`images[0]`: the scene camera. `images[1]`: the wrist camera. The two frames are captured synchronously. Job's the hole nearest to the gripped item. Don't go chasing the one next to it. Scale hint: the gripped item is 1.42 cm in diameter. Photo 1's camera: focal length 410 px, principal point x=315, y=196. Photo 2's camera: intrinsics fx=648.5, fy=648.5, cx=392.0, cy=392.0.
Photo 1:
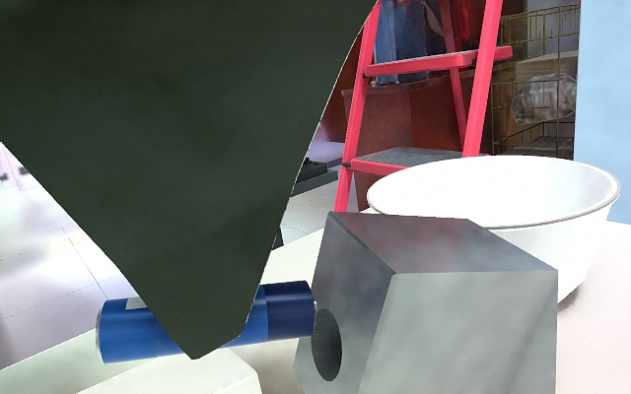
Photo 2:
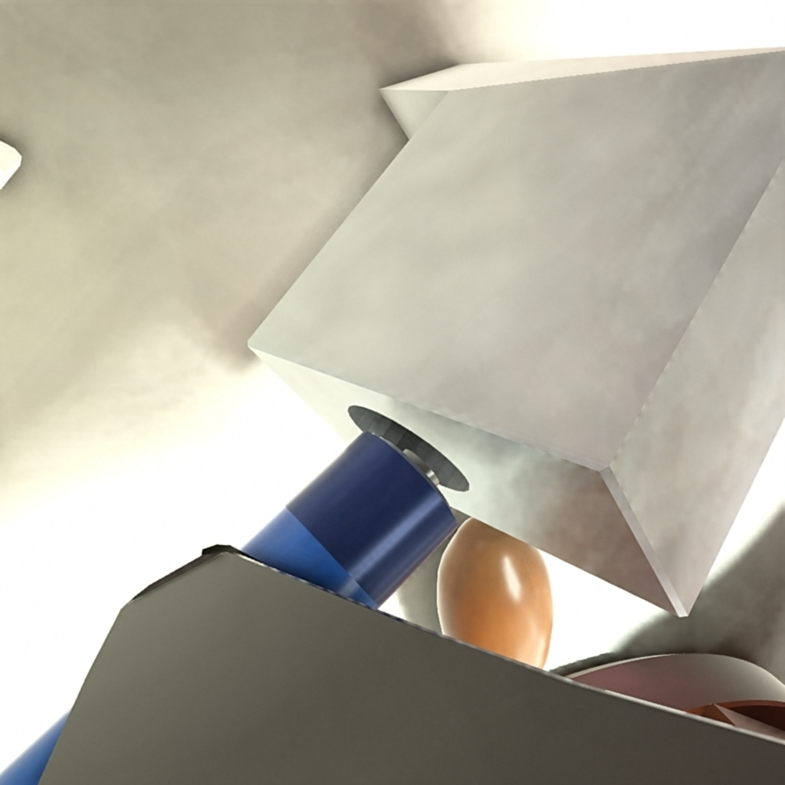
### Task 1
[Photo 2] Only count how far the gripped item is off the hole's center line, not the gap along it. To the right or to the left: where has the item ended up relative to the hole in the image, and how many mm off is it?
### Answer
To the right, 2.5 mm

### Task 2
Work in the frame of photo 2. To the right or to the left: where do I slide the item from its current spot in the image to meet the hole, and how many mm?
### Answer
To the left, 2.5 mm

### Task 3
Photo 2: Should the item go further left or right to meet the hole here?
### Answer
left

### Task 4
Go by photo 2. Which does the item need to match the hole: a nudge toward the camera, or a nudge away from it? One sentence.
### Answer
It needs a nudge away from the camera.

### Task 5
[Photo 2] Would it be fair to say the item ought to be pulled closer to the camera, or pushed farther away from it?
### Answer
pushed

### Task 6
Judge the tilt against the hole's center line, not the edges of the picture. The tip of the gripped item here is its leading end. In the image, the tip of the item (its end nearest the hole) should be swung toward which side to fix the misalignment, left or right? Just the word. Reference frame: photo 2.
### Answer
left

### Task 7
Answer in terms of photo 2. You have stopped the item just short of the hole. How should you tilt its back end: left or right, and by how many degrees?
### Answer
Right, 12°
